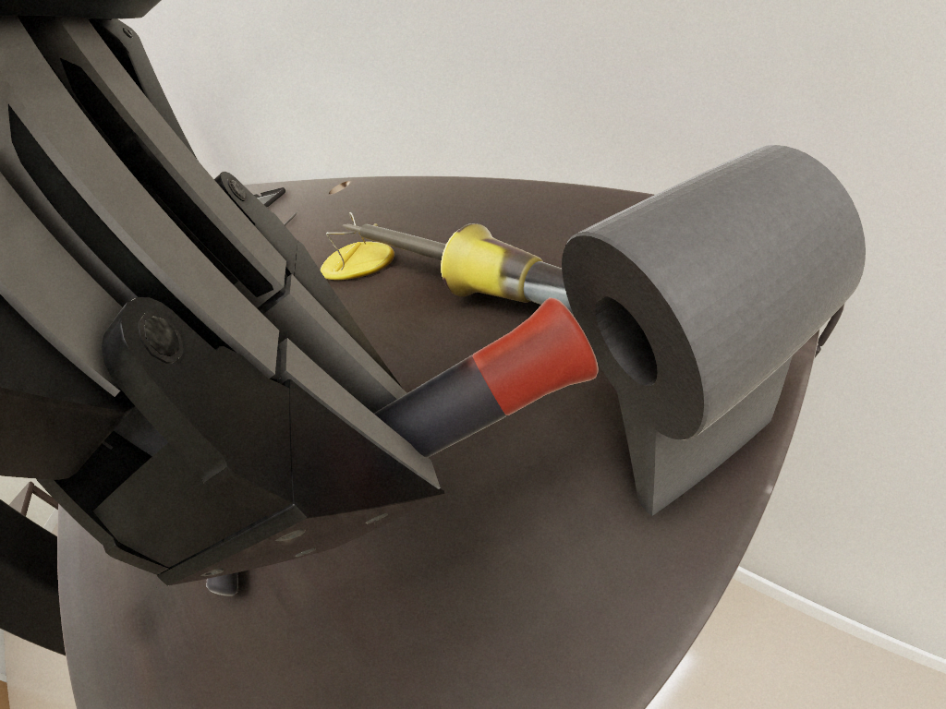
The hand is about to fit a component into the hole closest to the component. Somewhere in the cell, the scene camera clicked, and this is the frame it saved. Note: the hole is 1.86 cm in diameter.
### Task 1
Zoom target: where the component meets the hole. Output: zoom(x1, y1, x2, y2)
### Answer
zoom(330, 130, 740, 540)
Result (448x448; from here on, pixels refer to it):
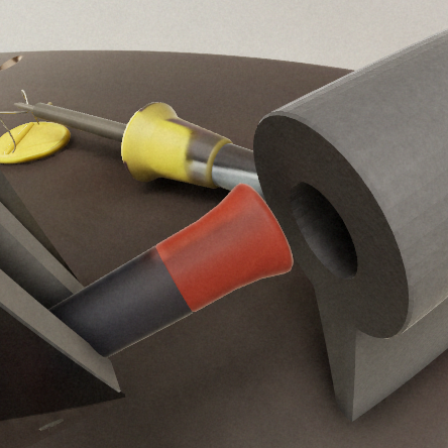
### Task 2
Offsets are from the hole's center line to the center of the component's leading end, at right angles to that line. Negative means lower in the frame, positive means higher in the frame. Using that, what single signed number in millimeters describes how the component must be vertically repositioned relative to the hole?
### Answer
-5.5 mm
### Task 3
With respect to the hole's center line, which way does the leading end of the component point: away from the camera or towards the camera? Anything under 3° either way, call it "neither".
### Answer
towards
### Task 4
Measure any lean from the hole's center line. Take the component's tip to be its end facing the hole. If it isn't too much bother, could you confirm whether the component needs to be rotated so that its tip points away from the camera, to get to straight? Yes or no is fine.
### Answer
Yes
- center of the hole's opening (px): (322, 231)
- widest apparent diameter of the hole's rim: 111 px
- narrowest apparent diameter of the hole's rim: 42 px
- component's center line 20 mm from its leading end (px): (160, 286)
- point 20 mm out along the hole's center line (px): (220, 292)
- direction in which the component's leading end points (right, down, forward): [0.87, -0.49, -0.04]
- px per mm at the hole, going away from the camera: 2.2
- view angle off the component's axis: 78°
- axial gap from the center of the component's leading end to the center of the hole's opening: 7.8 mm
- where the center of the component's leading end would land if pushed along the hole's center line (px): (306, 202)
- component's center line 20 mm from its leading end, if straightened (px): (160, 287)
